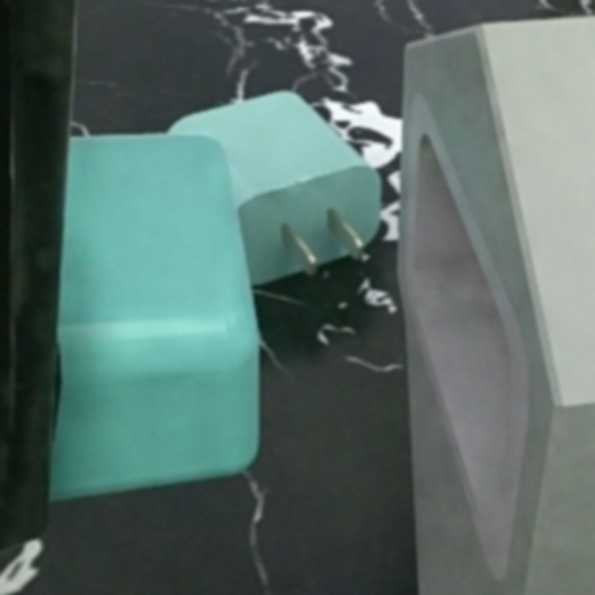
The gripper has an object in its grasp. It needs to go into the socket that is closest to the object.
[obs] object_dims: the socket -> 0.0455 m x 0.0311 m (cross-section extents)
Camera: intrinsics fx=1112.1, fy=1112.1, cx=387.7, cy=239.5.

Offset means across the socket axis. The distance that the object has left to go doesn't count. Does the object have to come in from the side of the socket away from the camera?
Yes

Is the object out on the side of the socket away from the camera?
Yes

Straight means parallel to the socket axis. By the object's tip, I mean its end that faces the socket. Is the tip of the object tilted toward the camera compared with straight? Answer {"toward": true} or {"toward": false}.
{"toward": false}

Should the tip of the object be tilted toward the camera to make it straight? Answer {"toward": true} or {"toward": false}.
{"toward": true}

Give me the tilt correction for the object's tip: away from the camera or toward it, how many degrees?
Toward the camera, 3.0°

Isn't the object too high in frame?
Yes

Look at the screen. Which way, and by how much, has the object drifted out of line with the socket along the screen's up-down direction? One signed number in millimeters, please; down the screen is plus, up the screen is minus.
-6.0 mm

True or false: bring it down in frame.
True
